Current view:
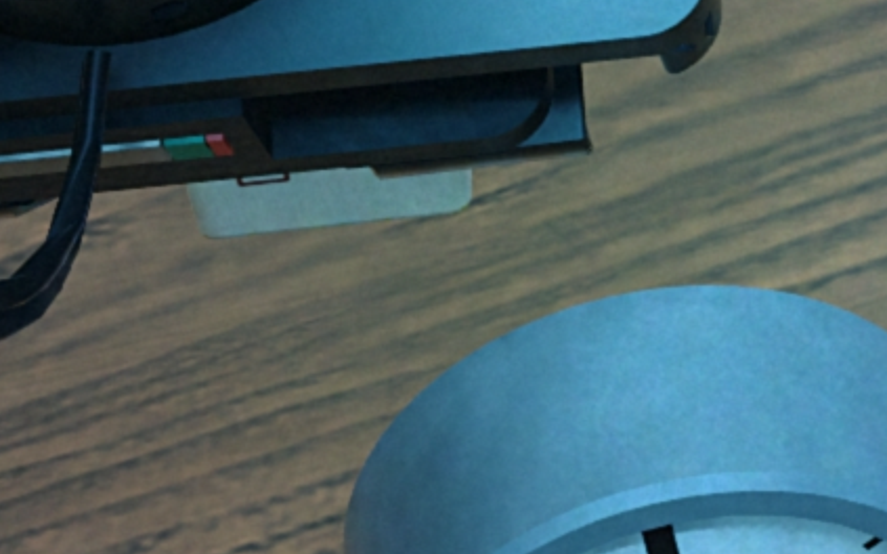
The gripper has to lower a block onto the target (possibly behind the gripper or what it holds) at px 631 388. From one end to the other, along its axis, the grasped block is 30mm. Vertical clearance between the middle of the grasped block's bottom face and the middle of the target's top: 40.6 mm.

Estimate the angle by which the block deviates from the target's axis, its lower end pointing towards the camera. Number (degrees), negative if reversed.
+1.2

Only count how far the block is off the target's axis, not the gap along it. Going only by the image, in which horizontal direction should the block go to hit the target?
Rightward

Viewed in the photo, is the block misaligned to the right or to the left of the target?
Left

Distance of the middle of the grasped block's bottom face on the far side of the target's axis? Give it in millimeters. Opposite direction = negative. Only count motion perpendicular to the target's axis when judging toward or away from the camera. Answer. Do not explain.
+7.7

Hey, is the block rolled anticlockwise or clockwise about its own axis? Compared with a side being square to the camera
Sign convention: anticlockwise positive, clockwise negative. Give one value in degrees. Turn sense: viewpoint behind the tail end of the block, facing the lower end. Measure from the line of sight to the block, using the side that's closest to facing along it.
-10.8

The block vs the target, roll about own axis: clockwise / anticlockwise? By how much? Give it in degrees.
8.8° clockwise

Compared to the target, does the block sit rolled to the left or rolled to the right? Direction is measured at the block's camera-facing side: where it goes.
Left
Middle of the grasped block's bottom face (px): (339, 136)
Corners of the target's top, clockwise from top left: (534, 307), (681, 273), (732, 472), (578, 507)
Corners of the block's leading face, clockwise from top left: (211, 61), (475, 31), (472, 215), (198, 245)
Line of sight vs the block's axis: 48.7°
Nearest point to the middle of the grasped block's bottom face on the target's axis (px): (574, 129)
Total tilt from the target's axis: 1.5°
